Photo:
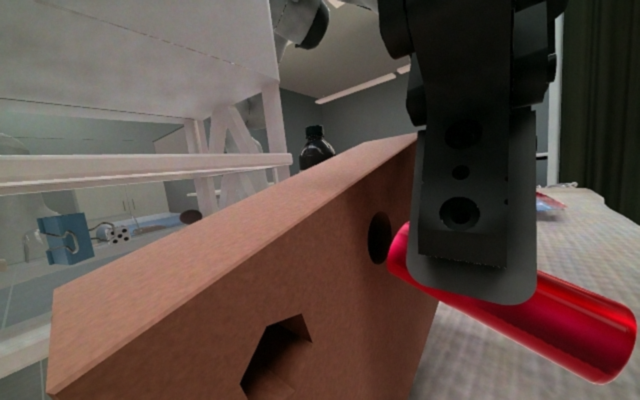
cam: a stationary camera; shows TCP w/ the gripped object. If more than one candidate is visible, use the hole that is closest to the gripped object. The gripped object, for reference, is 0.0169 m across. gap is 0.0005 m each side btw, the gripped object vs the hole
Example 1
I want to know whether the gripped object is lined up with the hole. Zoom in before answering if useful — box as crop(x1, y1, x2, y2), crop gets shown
crop(280, 40, 640, 400)
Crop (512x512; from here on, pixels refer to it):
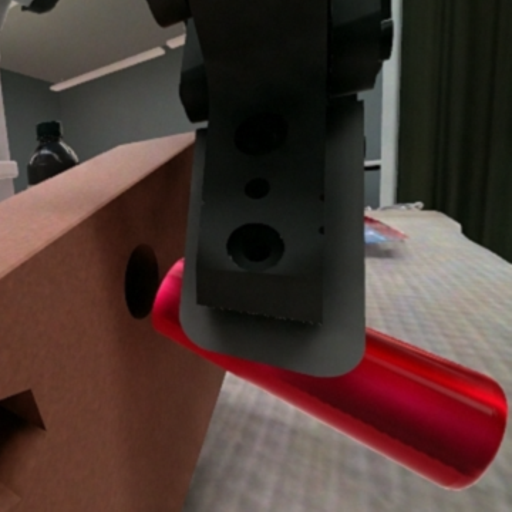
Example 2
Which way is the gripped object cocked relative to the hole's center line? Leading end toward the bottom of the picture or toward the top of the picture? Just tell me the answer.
up
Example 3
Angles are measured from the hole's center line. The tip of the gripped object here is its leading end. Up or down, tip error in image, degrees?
Up 18°
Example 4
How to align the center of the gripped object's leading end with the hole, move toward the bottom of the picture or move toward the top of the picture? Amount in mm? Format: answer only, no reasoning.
up, 2.0 mm
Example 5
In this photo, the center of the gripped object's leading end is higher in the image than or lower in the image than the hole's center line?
lower
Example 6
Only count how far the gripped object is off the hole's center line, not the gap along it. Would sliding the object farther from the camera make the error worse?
No
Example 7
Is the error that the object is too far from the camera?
No
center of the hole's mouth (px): [143, 280]
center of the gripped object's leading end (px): [173, 293]
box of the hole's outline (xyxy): [124, 243, 158, 319]
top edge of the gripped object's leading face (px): [188, 256]
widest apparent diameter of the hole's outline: 77 px
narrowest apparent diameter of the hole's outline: 34 px
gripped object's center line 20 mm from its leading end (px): [282, 345]
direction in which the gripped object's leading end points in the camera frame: [-0.69, -0.30, 0.66]
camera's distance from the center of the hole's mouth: 8.0 cm
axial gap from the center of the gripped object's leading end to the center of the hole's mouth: 8.6 mm
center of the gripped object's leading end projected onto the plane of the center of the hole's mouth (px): [136, 288]
